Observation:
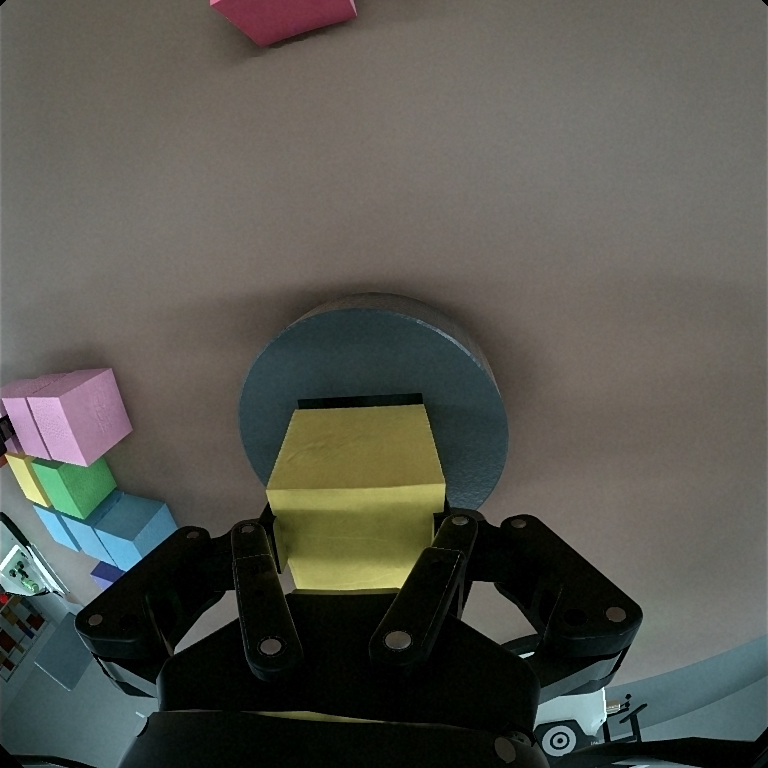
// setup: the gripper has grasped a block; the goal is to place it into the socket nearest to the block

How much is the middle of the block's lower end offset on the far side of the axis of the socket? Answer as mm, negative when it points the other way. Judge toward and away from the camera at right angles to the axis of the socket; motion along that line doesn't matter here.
0
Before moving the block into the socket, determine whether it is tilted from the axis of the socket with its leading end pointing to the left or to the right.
Left
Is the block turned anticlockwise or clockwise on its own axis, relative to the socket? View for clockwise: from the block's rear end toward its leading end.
Clockwise
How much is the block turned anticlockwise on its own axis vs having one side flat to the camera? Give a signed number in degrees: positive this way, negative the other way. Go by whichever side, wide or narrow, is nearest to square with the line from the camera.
+6
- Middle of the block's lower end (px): (362, 458)
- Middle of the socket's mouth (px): (365, 449)
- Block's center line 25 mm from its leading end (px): (361, 490)
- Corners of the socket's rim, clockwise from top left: (296, 398), (422, 392), (429, 493), (320, 493)
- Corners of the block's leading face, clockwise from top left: (293, 409), (424, 403), (422, 498), (311, 502)
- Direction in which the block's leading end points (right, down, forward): [-0.03, -0.42, 0.91]
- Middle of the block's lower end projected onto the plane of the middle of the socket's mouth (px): (365, 449)
